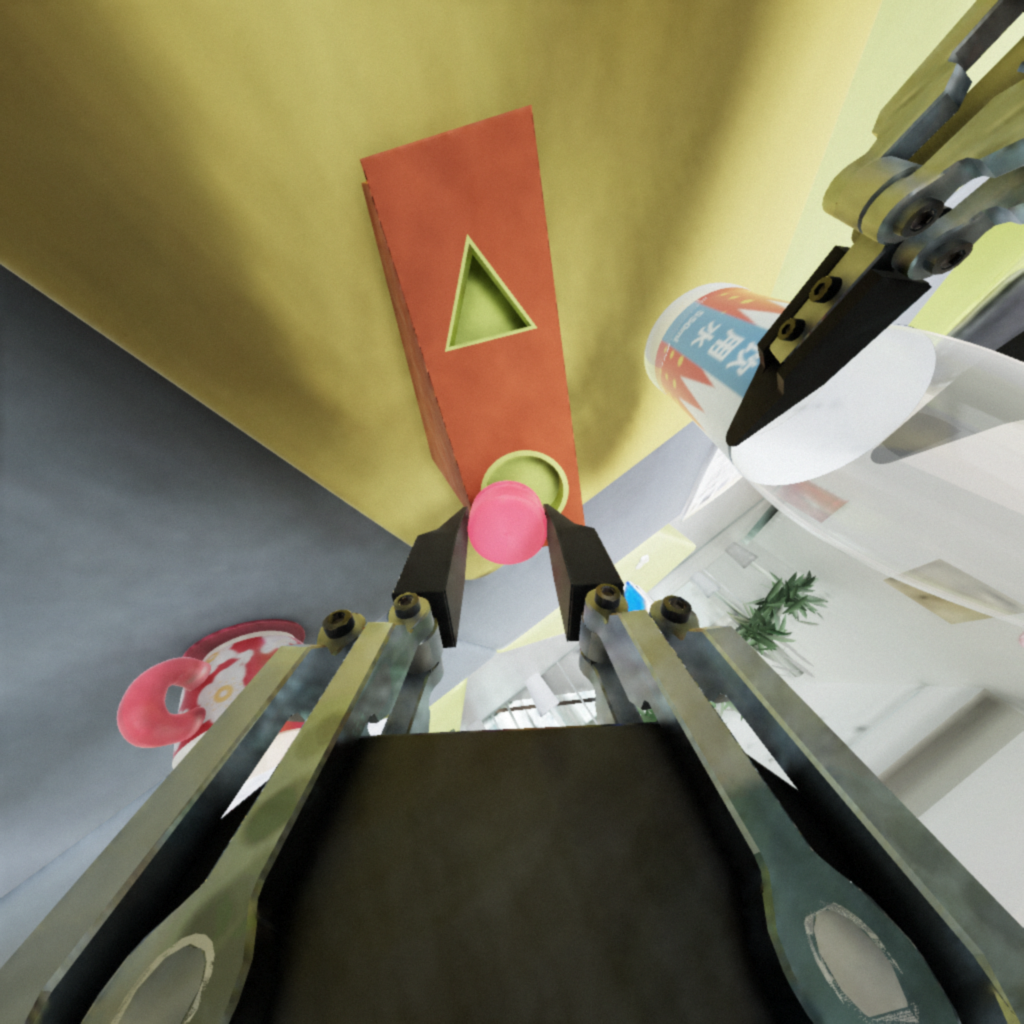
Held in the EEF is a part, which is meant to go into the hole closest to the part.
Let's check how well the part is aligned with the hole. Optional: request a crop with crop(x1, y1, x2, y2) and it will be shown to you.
crop(420, 410, 590, 580)
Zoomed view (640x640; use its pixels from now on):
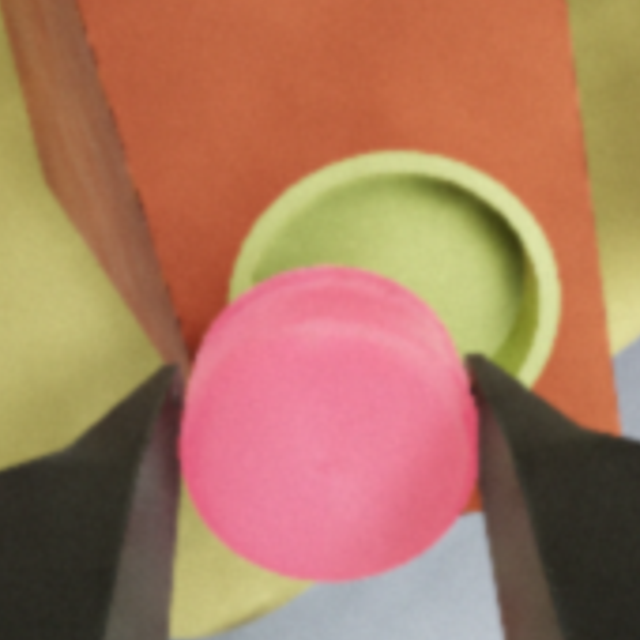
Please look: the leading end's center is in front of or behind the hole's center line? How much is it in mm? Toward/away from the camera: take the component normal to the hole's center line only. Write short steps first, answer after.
Leading end at (327, 390), hole at (394, 314)
Gap along the axis ≈ 6.6 mm
Pushed straight in, it lands at (327, 366)
Its miss has a component of 46.0 px away from the viewer
Scale that way ≈ 7.44 px/mm
Offset = 46.0 / 7.44 = 6.2 mm
Final answer: 6.2 mm behind
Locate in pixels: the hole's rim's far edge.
(402, 441)
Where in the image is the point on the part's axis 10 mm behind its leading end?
(329, 431)
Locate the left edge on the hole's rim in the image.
(248, 326)
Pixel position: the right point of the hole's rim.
(540, 302)
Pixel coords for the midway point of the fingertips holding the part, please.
(326, 381)
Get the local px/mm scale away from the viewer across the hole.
7.6
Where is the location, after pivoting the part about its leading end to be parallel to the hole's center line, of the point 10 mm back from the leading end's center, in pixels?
(328, 432)
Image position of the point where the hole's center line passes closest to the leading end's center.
(397, 337)
